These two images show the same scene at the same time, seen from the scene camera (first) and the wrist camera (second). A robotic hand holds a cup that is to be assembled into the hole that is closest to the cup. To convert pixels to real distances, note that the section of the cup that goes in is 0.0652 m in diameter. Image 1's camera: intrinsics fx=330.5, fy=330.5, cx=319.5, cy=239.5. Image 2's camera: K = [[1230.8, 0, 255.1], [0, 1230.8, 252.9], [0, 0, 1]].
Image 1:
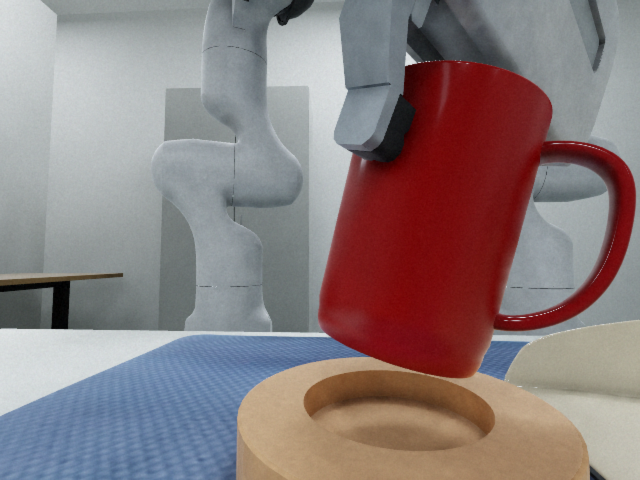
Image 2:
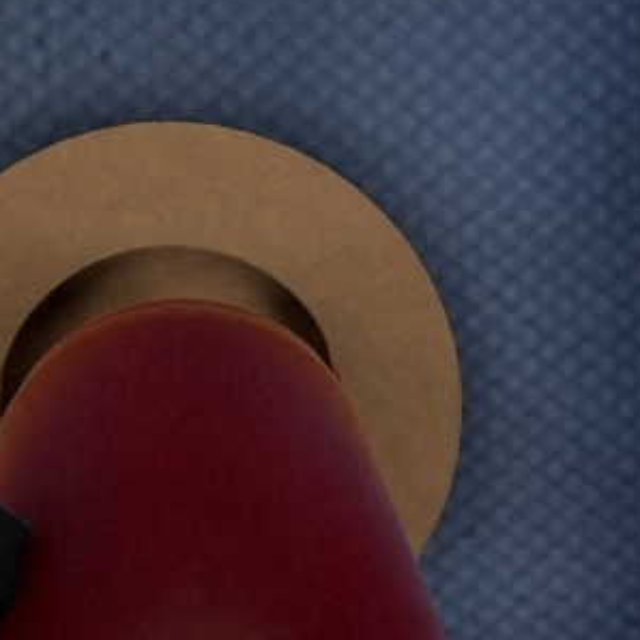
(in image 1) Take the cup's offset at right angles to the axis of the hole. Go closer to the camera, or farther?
Closer.
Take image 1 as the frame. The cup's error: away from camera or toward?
Away from the camera.
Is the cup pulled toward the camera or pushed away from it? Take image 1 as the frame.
pushed
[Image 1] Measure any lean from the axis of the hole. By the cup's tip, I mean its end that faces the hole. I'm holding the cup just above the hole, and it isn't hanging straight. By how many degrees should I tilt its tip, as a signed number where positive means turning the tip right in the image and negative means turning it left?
14.7°
